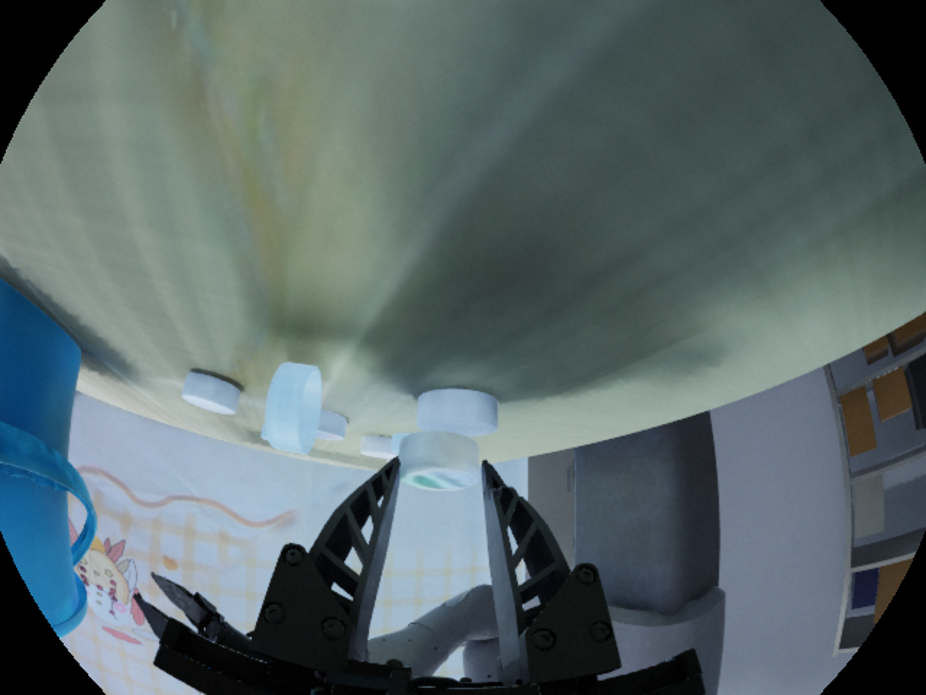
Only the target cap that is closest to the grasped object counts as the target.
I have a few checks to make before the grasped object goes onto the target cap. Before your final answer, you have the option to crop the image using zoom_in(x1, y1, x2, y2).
zoom_in(390, 370, 570, 550)
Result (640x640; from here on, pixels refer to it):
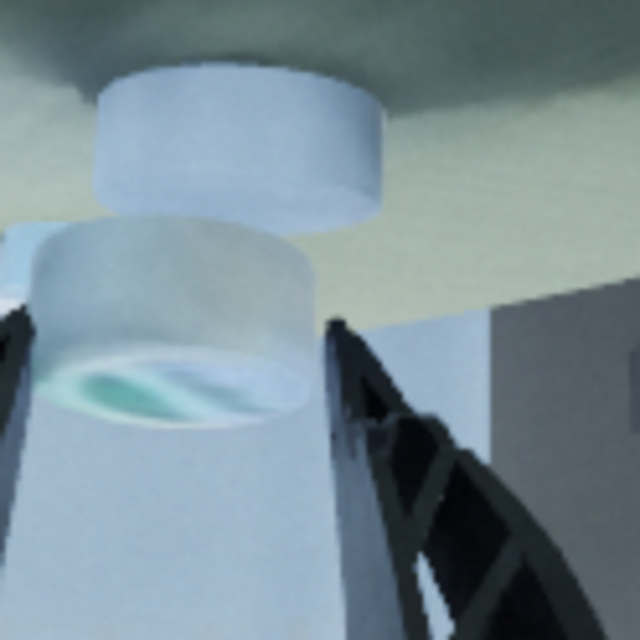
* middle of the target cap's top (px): (236, 211)
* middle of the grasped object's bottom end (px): (173, 271)
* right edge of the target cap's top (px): (380, 217)
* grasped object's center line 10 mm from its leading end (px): (169, 352)
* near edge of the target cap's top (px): (242, 178)
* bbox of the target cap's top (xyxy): [93, 178, 380, 237]
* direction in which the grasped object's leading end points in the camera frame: [0.02, -0.78, 0.63]
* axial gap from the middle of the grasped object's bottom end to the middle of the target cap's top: 7.6 mm
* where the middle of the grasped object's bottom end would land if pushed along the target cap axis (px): (177, 208)

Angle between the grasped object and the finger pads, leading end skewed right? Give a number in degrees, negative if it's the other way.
-1

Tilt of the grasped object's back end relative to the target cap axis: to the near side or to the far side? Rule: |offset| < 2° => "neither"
near side

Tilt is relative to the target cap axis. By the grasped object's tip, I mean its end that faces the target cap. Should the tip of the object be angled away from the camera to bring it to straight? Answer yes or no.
no

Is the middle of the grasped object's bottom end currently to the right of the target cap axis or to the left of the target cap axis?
left

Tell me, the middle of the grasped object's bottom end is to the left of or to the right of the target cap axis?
left
